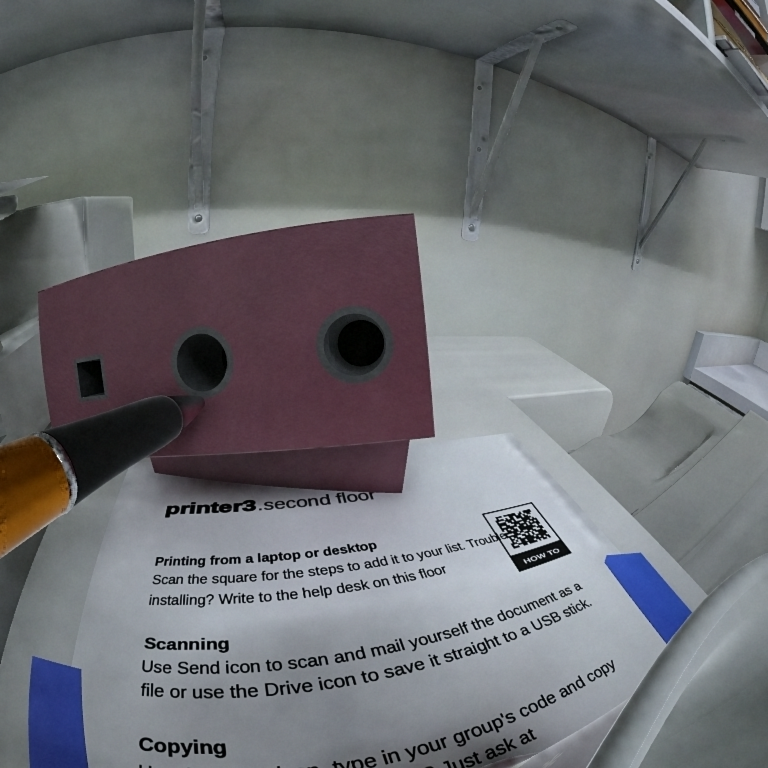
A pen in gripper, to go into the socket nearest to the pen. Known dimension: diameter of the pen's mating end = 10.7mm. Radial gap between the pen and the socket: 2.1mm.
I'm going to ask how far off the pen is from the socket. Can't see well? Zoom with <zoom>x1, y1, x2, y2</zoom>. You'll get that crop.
<zoom>120, 330, 320, 530</zoom>
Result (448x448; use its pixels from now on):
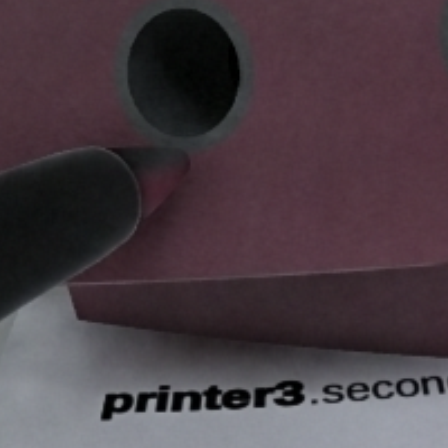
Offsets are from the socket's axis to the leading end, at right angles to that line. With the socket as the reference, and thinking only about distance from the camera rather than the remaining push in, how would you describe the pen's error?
Further from the camera than the target
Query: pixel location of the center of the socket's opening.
(181, 73)
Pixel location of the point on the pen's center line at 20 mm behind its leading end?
(91, 200)
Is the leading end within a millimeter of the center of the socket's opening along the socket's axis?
yes
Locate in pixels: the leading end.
(177, 162)
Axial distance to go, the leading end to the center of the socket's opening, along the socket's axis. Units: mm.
0.6 mm
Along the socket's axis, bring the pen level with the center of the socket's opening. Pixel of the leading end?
(179, 161)
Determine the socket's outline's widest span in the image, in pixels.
130
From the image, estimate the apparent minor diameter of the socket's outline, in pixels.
112
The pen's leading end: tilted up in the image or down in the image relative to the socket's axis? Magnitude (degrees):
1 degree up
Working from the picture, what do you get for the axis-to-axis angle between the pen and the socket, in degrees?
1
